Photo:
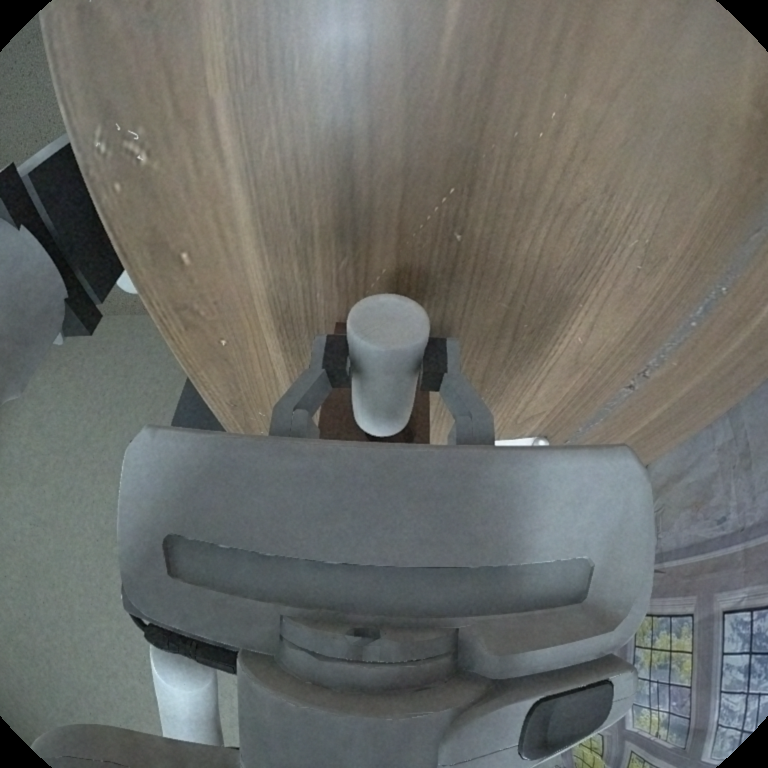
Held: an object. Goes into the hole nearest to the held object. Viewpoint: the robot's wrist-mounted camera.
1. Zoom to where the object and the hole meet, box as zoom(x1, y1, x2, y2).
zoom(260, 270, 470, 480)
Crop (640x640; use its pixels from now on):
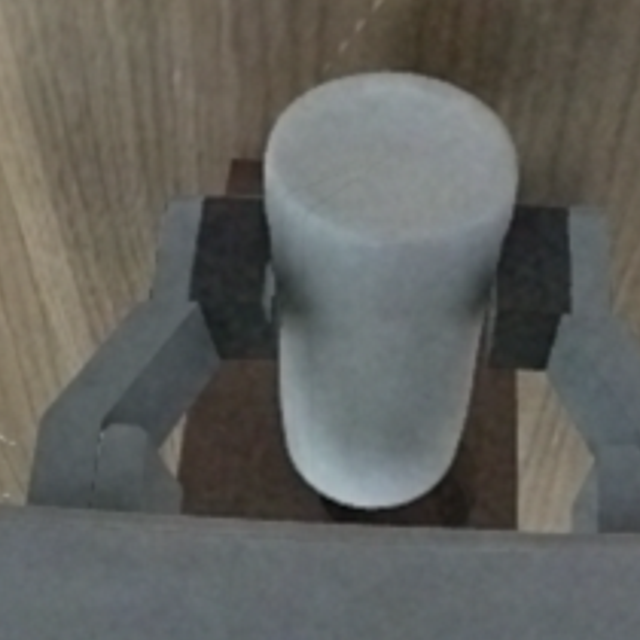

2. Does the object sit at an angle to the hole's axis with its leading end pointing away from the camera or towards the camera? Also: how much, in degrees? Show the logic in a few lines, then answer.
Leading end at (371, 437)
50 mm back along its center line: (382, 283)
If it were straight, that would be at (385, 276)
The difference has a component of 7.3 px towards the camera
At about 5.58 px/mm, that's 7.3 / 5.58 = 1.3 mm
Its tail end leans asin(1.3 / 50) = 1° that way, so its leading end points away from the camera
=> Away, 1°

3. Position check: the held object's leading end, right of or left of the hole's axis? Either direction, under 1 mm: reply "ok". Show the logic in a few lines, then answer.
Leading end at (371, 437), hole at (398, 478)
Gap along the axis ≈ 16.6 mm
Pushed straight in, it lands at (368, 475)
Its miss has a component of 30.1 px left
Scale that way ≈ 5.05 px/mm
Offset = 30.1 / 5.05 = 6.0 mm
=> Left

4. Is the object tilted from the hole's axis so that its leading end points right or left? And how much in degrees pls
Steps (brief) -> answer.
Leading end at (371, 437)
50 mm back along its center line: (382, 283)
If it were straight, that would be at (385, 276)
The difference has a component of 2.4 px left
At about 6.92 px/mm, that's 2.4 / 6.92 = 0.3 mm
Its tail end leans asin(0.3 / 50) = 0° that way
=> 0°
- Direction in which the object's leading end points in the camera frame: [-0.04, 0.52, 0.86]
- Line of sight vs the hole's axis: 26°
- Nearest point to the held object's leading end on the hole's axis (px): (403, 440)
